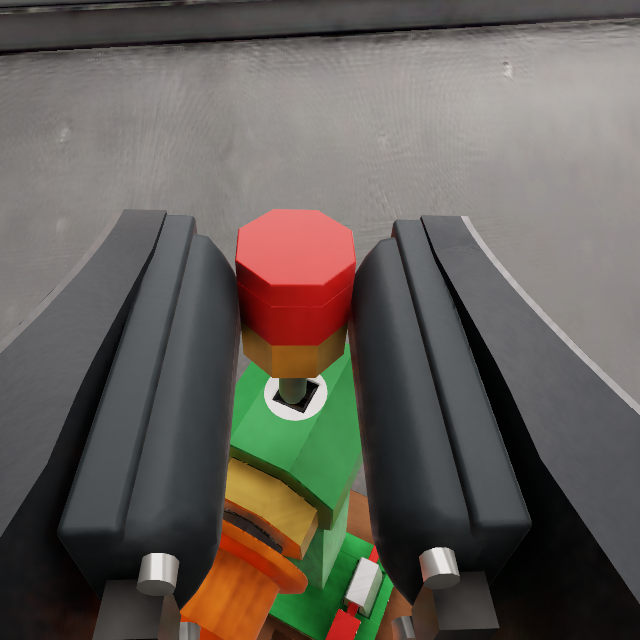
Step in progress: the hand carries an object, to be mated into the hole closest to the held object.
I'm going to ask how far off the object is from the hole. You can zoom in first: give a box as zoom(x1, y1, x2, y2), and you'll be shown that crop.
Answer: zoom(170, 270, 450, 550)
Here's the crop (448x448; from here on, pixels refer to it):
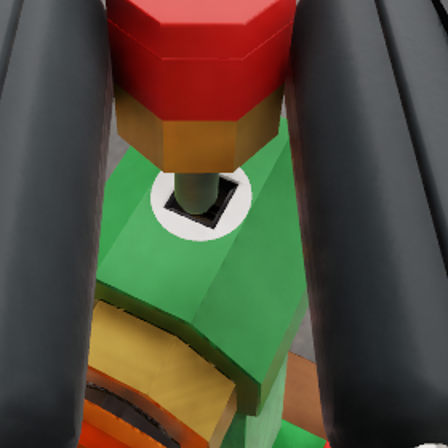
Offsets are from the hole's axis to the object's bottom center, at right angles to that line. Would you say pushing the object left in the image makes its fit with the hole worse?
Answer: Yes
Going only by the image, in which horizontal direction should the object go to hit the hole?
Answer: Rightward
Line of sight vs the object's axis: 33.6°
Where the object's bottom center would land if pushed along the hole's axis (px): (198, 233)
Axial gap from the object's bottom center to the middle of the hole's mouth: 7.7 mm
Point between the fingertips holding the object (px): (198, 7)
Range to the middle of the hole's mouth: 10.8 cm
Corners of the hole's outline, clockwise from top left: (191, 165), (236, 184), (212, 226), (166, 205)
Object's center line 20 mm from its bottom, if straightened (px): (187, 101)
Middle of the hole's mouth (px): (201, 194)
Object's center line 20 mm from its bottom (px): (198, 90)
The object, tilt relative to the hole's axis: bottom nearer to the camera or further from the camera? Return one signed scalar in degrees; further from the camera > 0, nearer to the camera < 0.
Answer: -3.7
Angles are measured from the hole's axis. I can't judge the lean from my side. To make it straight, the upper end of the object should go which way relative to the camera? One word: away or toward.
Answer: toward
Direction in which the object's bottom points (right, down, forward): [-0.05, 0.67, 0.74]
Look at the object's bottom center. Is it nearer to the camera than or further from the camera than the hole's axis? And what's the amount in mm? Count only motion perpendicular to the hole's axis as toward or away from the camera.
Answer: 5.4 mm nearer
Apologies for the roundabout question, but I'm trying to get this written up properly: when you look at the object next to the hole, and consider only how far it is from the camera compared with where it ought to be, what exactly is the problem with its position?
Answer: It's too close to the camera
